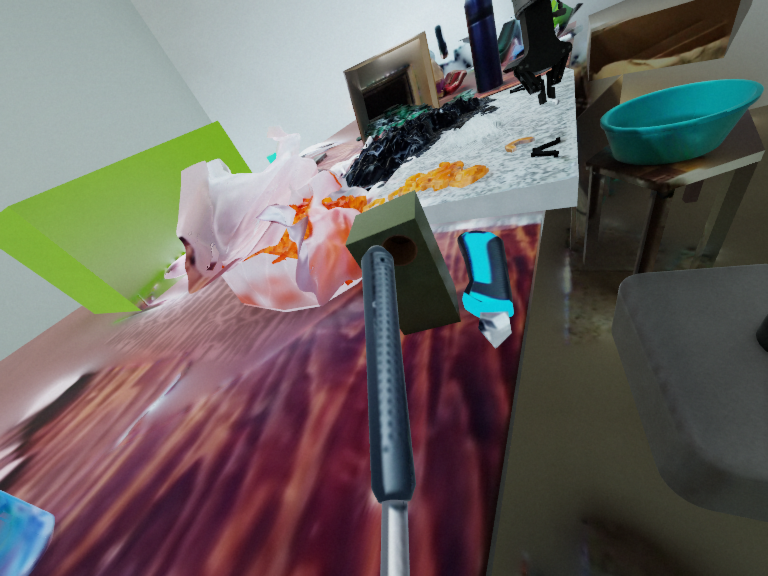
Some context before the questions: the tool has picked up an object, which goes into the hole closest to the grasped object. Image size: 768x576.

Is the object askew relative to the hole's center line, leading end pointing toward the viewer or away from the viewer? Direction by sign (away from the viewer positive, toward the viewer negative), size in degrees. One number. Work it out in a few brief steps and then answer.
Leading end at (376, 252)
50 mm back along its center line: (378, 304)
If it were straight, that would be at (368, 299)
The difference has a component of 4.9 px away from the viewer
At about 1.19 px/mm, that's 4.9 / 1.19 = 4.1 mm
Its back end leans asin(4.1 / 50) = 5° that way, so its leading end points toward the viewer
So: -5

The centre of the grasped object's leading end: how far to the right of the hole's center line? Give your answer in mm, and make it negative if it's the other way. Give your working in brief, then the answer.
Leading end at (376, 252), hole at (398, 250)
Gap along the axis ≈ 3.4 mm
Pushed straight in, it lands at (377, 250)
Its miss has a component of 21.3 px to the left
Scale that way ≈ 1.35 px/mm
Offset = 21.3 / 1.35 = 15.8 mm
So: -15.8

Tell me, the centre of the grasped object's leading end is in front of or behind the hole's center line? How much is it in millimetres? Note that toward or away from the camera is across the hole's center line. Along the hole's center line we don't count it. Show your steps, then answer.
Leading end at (376, 252), hole at (398, 250)
Gap along the axis ≈ 3.4 mm
Pushed straight in, it lands at (377, 250)
Its miss has a component of 2.2 px away from the viewer
Scale that way ≈ 1.14 px/mm
Offset = 2.2 / 1.14 = 1.9 mm
So: behind, 1.9 mm

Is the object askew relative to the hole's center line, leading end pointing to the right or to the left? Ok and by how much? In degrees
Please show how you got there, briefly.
Leading end at (376, 252)
50 mm back along its center line: (378, 304)
If it were straight, that would be at (368, 299)
The difference has a component of 11.0 px to the right
At about 1.66 px/mm, that's 11.0 / 1.66 = 6.6 mm
Its back end leans asin(6.6 / 50) = 8° that way, so its leading end points to the left
So: left, 8°
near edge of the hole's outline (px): (401, 235)
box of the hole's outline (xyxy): [381, 235, 416, 264]
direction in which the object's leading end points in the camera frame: [-0.04, -0.72, 0.69]
